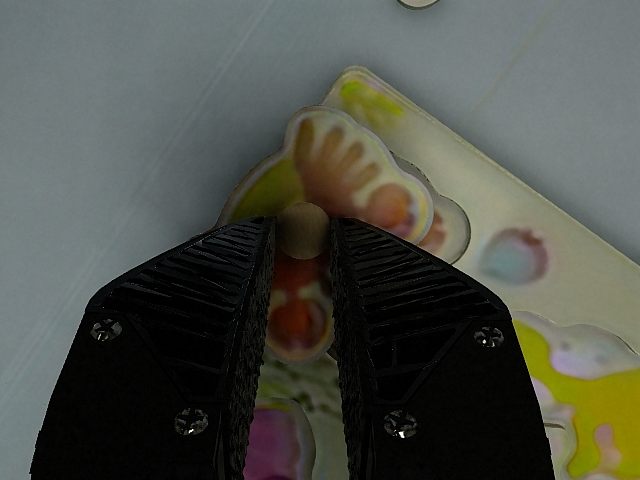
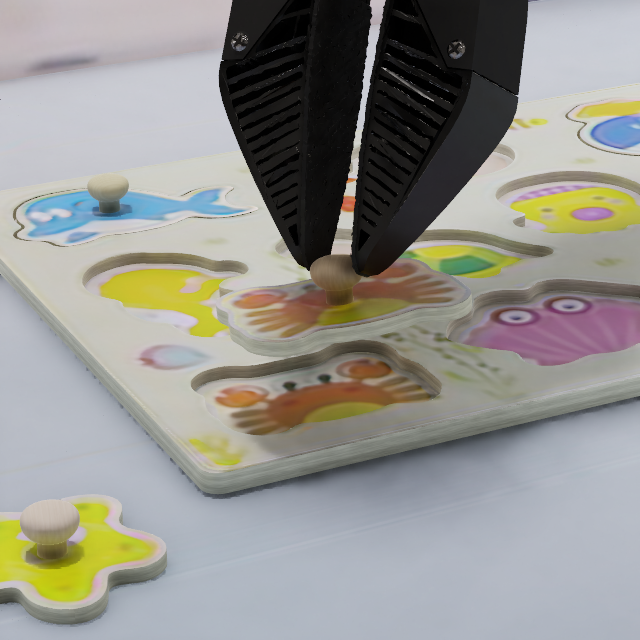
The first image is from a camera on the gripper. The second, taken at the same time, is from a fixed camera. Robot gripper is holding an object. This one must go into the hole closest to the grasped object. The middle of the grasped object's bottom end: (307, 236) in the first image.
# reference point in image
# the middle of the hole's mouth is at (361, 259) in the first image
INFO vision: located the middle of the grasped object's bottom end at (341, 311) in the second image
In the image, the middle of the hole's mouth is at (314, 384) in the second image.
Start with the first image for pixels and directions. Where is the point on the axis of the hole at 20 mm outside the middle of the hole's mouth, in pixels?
(360, 267)
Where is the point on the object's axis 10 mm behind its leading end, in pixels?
(308, 239)
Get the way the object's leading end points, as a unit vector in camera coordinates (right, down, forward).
[-0.03, -0.08, 1.00]
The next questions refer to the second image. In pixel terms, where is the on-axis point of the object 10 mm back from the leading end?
(337, 273)
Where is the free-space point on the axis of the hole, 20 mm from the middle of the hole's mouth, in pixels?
(312, 313)
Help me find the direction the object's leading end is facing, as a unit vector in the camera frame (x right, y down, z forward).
[0.10, 0.94, 0.33]
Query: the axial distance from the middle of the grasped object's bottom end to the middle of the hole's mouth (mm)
25.7
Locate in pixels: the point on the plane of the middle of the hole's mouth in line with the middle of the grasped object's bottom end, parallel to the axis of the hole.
(344, 406)
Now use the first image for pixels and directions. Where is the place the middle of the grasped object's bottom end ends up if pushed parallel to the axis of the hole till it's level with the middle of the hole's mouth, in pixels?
(314, 231)
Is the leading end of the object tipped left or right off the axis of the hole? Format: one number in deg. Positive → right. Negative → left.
-5.0
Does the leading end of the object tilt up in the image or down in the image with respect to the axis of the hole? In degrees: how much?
0.7° up
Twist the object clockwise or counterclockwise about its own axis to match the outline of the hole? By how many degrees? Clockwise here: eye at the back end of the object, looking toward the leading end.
3.0° counterclockwise
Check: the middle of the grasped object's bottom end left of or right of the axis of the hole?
Left
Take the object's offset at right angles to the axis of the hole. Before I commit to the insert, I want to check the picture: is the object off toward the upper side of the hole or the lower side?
It's off toward the upper side in the picture.
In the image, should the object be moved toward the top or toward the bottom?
Bottom
